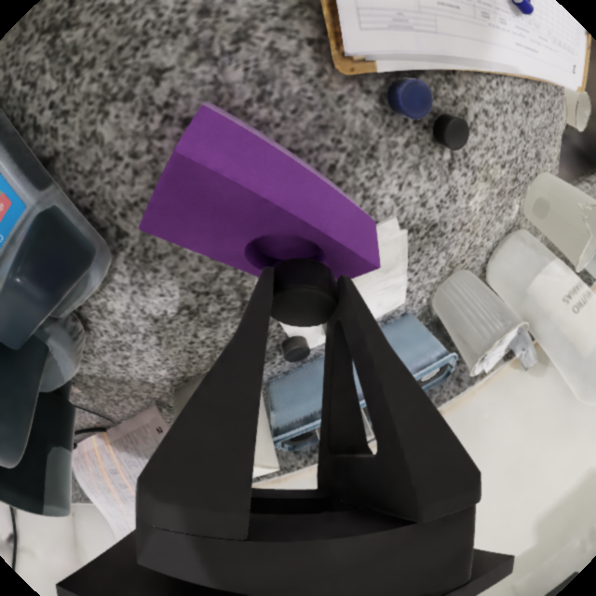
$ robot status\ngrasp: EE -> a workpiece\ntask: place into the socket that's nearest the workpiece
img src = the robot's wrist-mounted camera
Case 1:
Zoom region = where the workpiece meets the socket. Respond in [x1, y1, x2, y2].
[170, 180, 400, 410]
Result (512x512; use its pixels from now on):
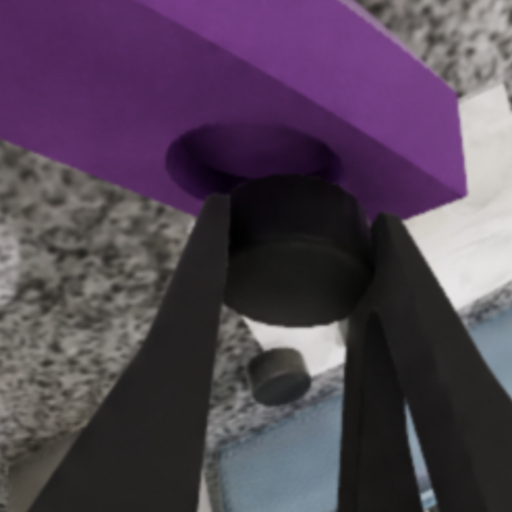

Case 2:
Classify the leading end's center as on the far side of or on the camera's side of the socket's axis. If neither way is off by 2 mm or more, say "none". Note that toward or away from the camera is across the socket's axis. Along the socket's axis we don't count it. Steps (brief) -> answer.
Leading end at (291, 225), socket at (255, 173)
Gap along the axis ≈ 8.2 mm
Pushed straight in, it lands at (293, 183)
Its miss has a component of 7.2 px away from the camera
Scale that way ≈ 2.91 px/mm
Offset = 7.2 / 2.91 = 2.5 mm
Answer: far side

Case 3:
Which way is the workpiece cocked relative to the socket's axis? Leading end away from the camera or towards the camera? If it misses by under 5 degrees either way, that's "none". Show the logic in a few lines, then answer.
If it were straight, the workpiece would be seen about 64° from end-on
It's seen about 51° from end-on
Its rear end leans 64 - 51 = 13° towards the camera, so its leading end points away from the camera
Answer: away

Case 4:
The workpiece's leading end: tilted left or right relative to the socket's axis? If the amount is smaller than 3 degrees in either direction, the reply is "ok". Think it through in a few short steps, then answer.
Leading end at (291, 225)
10 mm back along its center line: (291, 273)
If it were straight, that would be at (288, 280)
The difference has a component of 2.3 px right
At about 6.2 px/mm, that's 2.3 / 6.2 = 0.4 mm
Its rear end leans asin(0.4 / 10) = 2° that way, so its leading end points left
Answer: ok

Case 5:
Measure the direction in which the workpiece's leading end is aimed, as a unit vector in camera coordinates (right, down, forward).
[0.01, -0.81, 0.58]

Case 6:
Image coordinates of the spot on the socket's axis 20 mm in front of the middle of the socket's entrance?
(245, 282)

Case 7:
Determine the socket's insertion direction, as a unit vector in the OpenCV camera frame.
[0.05, -0.92, 0.38]

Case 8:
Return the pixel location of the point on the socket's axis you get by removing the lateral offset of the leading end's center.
(251, 215)
